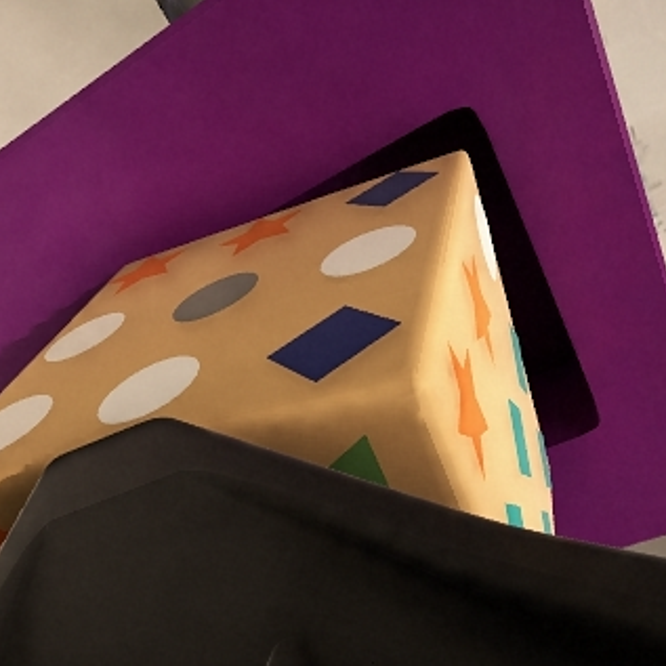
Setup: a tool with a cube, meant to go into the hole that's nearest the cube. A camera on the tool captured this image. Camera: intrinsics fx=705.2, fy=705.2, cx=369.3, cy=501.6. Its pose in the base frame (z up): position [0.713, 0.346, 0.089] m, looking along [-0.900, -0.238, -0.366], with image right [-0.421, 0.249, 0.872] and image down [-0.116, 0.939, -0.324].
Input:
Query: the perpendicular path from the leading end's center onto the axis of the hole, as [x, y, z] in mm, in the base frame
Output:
[-2.0, 1.6, 4.5]
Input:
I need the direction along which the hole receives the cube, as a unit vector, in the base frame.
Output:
[-0.61, -0.79, 0.00]
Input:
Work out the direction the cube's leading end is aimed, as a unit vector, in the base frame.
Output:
[-0.63, -0.77, 0.08]
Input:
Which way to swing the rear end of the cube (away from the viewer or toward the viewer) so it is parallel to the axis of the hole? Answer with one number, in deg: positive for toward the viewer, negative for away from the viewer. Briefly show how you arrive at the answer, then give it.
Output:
If it were straight, the cube would be seen about 32° from end-on
It's seen about 34° from end-on
Its rear end leans 34 - 32 = 2° away from the viewer, so its leading end points toward the viewer
Answer: 2
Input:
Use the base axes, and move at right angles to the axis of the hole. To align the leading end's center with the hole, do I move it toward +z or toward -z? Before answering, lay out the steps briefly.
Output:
Move to the right ≈ 5.2 mm, along [-0.46, 0.36, 0.81]
Move away from the viewer ≈ -0.5 mm, along [-0.64, 0.50, -0.58]
z: 5.2 × 0.81 + -0.5 × -0.58 = 4.5 mm
Answer: +z
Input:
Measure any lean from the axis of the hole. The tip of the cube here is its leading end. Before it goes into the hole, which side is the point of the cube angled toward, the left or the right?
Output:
It's angled toward the right.
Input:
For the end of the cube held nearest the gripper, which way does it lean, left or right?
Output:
left
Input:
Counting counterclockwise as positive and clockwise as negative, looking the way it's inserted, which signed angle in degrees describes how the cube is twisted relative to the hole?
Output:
-8°
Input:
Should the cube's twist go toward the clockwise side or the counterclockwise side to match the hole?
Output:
counterclockwise
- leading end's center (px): (349, 369)
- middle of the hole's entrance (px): (380, 362)
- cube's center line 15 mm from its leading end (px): (333, 421)
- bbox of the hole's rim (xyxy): [130, 95, 605, 530]
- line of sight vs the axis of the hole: 31°
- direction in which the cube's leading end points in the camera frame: [0.14, -0.67, 0.72]
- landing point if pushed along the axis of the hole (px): (350, 361)
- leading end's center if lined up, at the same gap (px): (379, 371)
